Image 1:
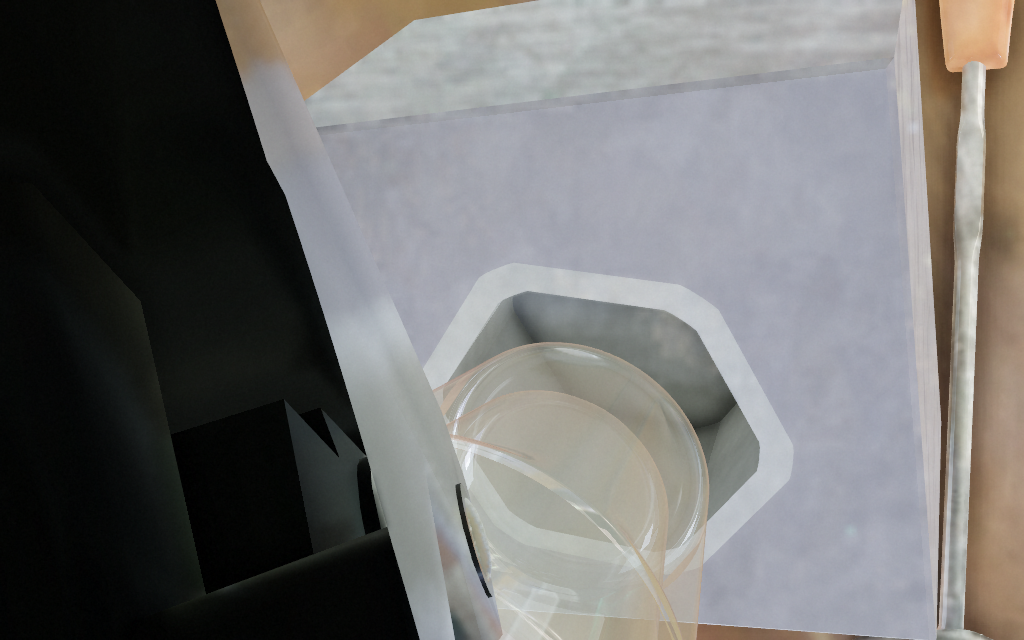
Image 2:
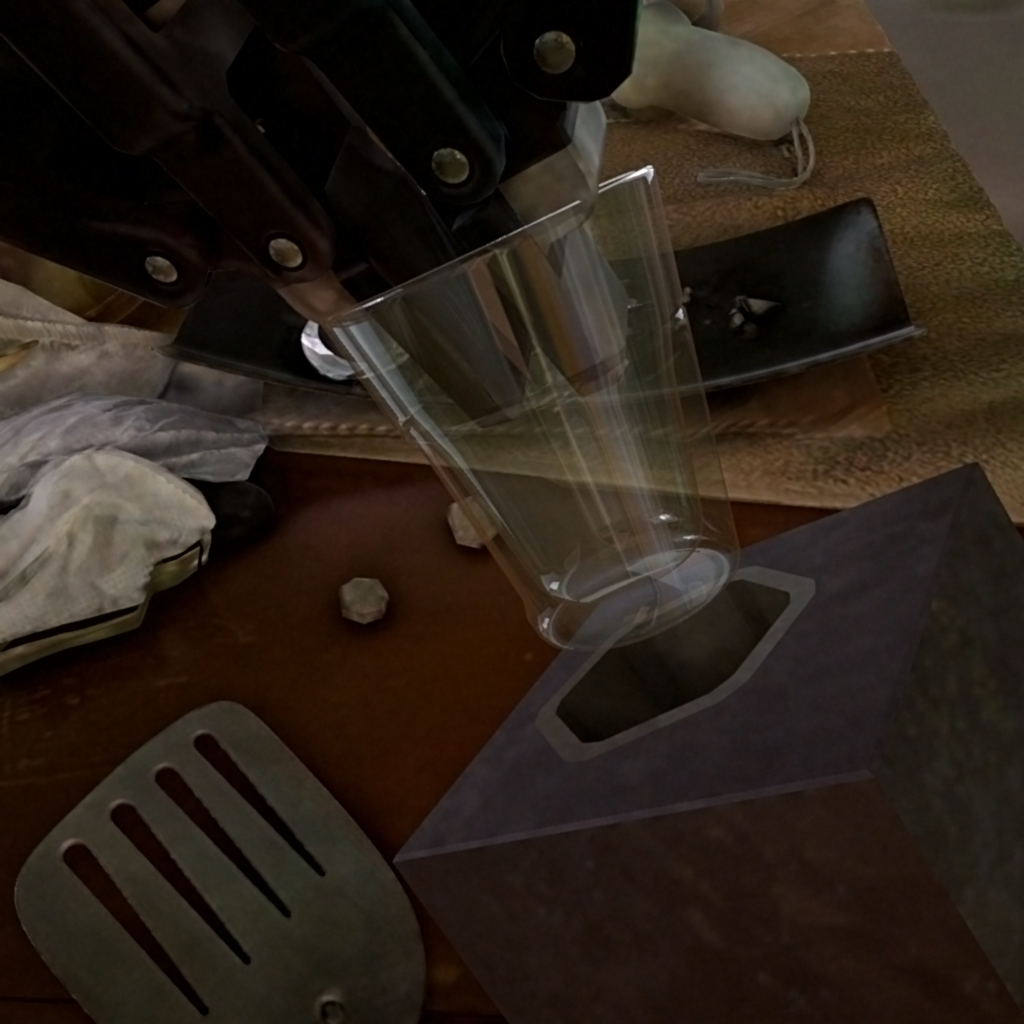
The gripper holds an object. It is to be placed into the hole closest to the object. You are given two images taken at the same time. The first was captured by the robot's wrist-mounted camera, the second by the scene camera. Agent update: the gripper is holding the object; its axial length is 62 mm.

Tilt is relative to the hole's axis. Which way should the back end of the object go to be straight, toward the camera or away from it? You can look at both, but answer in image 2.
Away from the camera, by 7°.

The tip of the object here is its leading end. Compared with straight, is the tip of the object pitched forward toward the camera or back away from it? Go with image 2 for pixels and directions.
The tip is pitched back away from the camera.

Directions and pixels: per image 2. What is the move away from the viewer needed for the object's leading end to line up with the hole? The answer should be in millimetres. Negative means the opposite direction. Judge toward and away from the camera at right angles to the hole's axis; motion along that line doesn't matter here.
2.7

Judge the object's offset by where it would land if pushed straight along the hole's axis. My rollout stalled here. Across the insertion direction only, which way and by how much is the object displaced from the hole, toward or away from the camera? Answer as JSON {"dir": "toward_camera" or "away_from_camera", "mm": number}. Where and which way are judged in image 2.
{"dir": "toward_camera", "mm": 2.7}

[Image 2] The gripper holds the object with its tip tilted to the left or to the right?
The tip is tilted to the left.

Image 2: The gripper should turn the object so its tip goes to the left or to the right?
So the tip goes to the right.
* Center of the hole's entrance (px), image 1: [594, 428]
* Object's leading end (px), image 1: [574, 466]
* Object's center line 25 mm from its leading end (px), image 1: [506, 567]
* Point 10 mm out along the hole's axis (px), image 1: [574, 472]
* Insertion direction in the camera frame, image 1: [0.32, -0.51, 0.80]
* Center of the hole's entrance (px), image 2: [667, 655]
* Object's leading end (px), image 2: [639, 595]
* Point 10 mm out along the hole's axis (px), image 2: [637, 607]
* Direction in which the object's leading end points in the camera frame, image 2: [0.41, 0.87, 0.27]
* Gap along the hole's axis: 12.4 mm
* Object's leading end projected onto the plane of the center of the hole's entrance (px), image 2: [678, 655]
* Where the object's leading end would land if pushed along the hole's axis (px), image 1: [599, 411]
